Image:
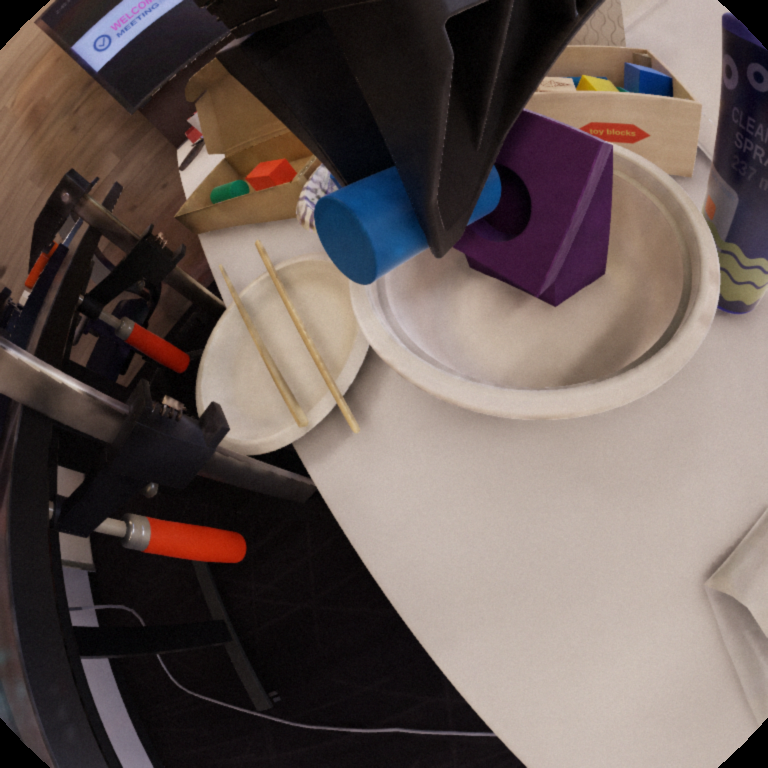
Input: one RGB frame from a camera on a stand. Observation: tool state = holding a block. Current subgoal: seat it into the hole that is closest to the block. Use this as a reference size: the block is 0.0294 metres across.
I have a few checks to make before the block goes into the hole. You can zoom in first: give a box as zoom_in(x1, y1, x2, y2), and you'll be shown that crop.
zoom_in(300, 60, 560, 320)
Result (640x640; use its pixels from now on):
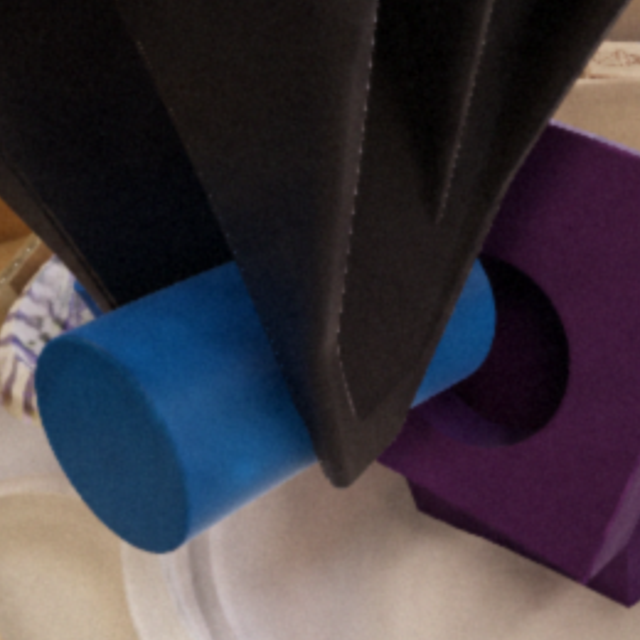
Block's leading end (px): (416, 296)
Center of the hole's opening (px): (474, 351)
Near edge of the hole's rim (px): (565, 333)
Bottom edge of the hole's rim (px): (501, 447)
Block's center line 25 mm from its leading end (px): (304, 346)
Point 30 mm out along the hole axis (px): (369, 385)
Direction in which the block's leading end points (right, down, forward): [0.74, -0.60, 0.31]
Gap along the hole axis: 5 mm
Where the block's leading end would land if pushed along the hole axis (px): (432, 293)
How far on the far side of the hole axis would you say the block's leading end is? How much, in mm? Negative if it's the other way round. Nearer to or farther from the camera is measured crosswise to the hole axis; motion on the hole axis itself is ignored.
+4
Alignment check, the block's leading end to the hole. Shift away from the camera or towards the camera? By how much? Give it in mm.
4 mm towards
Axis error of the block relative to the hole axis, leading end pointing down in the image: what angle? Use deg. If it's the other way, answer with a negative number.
-7
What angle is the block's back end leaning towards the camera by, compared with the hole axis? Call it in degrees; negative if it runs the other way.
-10
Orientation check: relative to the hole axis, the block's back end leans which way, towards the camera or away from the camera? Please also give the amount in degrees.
10 deg away
